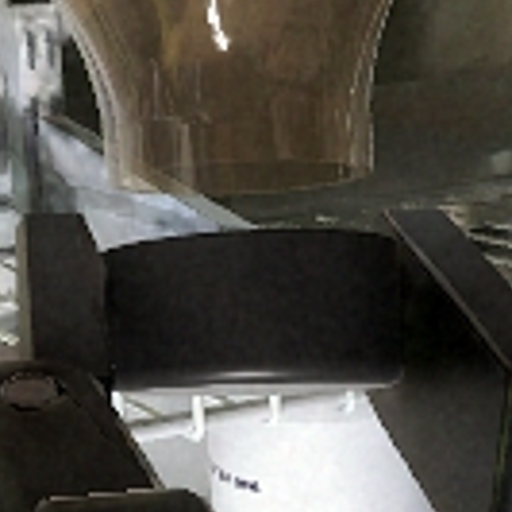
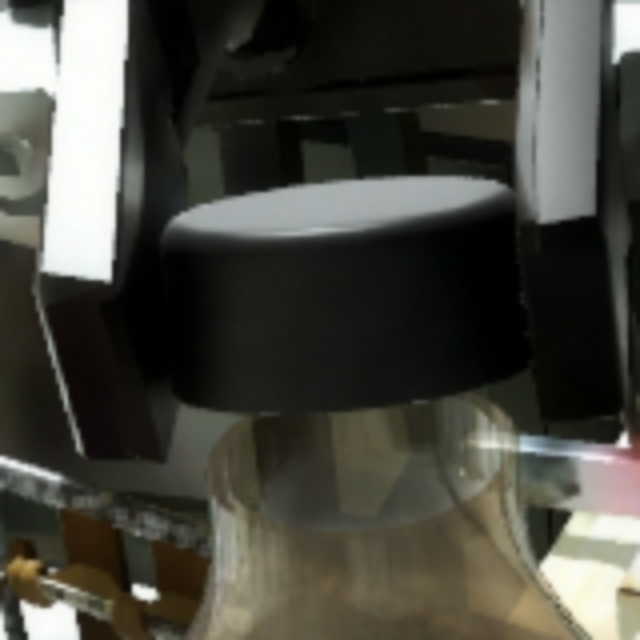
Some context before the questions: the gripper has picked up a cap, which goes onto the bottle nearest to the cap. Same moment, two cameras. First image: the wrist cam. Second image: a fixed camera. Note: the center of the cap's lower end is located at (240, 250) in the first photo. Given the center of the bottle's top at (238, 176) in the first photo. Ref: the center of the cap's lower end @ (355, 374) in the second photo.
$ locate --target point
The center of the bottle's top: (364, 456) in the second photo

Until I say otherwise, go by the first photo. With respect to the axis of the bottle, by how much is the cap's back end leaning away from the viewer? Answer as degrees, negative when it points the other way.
-18
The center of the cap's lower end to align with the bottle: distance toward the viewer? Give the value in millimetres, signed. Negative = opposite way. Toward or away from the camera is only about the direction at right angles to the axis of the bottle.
-0.6
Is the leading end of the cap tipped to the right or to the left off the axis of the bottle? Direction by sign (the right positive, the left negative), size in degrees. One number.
-1
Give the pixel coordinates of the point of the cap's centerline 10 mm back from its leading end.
(247, 349)
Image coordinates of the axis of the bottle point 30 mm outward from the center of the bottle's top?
(252, 464)
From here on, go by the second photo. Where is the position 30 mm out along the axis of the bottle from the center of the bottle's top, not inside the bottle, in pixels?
(334, 122)
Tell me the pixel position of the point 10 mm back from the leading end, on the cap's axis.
(343, 252)
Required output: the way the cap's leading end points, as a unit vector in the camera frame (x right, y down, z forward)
[0.09, 0.97, 0.24]
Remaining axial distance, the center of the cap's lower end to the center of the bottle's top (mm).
7.4 mm
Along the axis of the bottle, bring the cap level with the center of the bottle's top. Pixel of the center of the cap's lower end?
(362, 452)
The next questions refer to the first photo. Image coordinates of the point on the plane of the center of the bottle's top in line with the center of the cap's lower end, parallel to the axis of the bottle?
(237, 177)
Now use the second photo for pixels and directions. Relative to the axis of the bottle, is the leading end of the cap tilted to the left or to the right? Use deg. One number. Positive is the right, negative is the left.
+1
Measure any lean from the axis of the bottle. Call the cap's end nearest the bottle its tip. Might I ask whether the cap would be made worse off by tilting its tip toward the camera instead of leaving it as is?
Yes
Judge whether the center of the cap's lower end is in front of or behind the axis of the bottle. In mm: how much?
0.6 mm behind
